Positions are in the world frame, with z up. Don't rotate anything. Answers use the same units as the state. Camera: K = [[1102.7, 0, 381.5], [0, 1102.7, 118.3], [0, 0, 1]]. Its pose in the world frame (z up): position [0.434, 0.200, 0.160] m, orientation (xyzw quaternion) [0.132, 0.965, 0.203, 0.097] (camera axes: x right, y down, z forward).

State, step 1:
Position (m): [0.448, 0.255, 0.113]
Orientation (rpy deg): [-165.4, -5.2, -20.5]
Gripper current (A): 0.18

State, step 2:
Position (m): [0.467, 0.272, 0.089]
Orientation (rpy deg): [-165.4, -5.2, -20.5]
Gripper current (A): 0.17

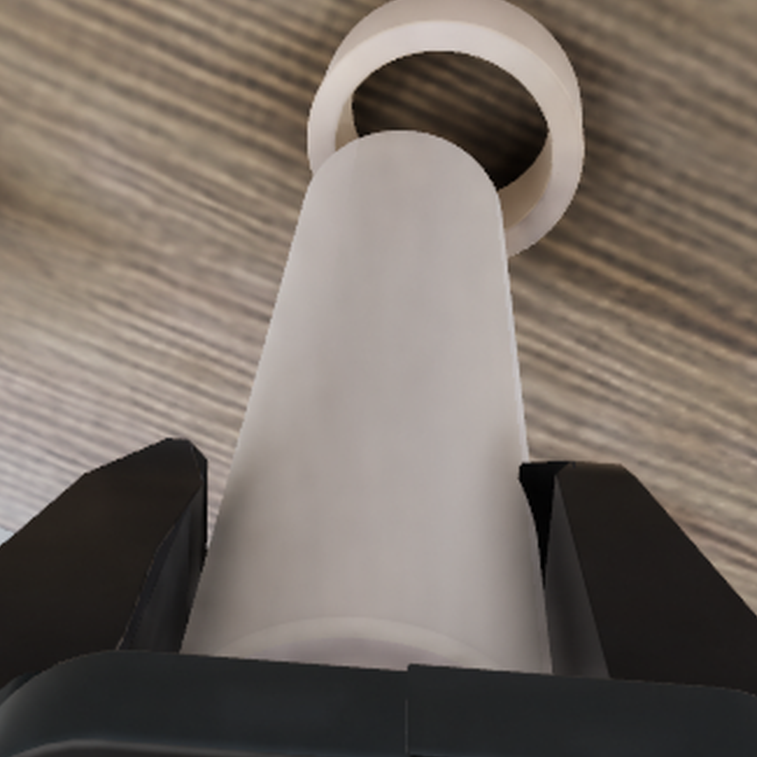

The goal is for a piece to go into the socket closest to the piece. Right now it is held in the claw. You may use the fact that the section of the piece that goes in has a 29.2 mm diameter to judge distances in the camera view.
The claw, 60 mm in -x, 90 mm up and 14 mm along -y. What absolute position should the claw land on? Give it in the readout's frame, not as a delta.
[0.407, 0.258, 0.179]
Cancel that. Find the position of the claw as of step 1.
[0.448, 0.255, 0.113]
